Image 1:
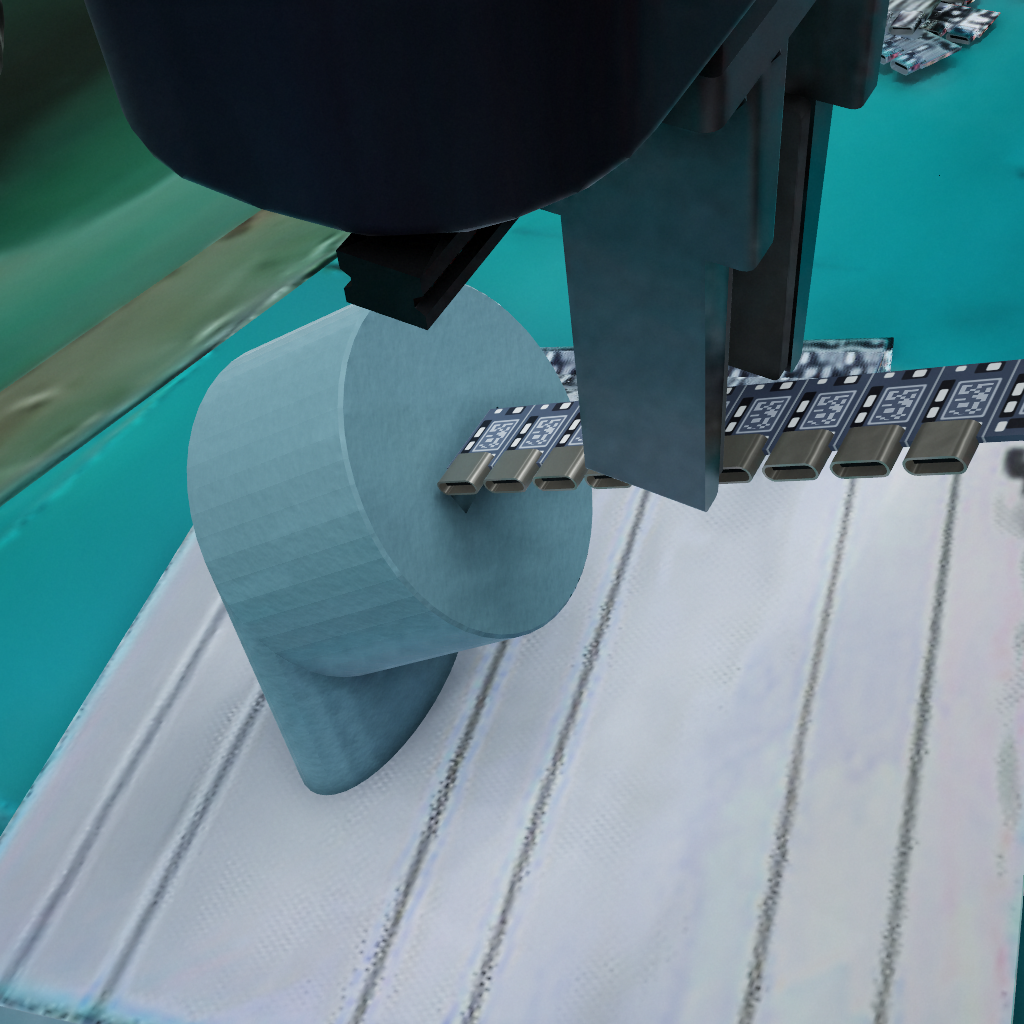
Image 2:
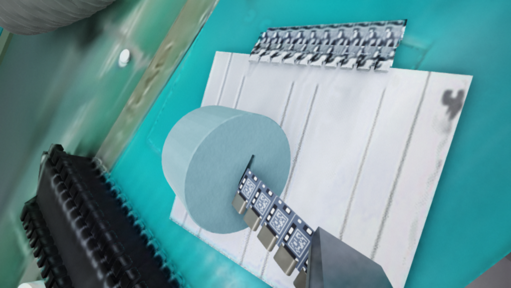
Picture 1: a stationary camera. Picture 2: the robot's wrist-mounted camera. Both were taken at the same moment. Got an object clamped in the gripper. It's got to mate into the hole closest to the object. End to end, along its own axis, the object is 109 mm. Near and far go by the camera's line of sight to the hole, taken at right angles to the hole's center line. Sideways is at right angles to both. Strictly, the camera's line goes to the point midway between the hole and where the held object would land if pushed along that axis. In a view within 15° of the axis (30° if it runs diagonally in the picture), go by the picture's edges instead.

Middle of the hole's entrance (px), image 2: (246, 176)
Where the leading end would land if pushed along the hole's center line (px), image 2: (237, 183)
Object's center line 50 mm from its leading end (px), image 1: (699, 430)
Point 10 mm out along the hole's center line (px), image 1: (521, 439)
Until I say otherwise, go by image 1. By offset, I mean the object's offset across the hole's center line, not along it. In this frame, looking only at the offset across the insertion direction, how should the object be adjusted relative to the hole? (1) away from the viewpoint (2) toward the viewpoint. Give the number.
1
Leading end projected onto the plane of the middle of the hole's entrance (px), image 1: (455, 452)
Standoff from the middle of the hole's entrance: 1.9 mm
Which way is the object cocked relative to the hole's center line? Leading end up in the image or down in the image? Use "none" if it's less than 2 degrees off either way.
Up
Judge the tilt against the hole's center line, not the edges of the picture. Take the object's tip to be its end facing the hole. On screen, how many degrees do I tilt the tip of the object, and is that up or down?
10°, down
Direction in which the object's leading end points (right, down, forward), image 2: [-0.59, -0.44, 0.68]
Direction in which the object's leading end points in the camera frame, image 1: [-0.73, 0.03, 0.69]
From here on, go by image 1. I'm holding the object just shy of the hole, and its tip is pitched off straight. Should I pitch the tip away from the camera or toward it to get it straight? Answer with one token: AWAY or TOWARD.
TOWARD
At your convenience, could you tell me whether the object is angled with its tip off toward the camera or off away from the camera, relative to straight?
Away
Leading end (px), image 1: (463, 449)
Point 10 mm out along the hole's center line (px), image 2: (258, 184)
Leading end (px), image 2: (239, 184)
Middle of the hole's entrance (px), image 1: (478, 453)
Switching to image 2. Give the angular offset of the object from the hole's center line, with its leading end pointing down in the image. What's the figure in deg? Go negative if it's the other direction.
-8
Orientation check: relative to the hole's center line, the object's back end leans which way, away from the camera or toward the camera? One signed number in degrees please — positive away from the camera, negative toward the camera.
9
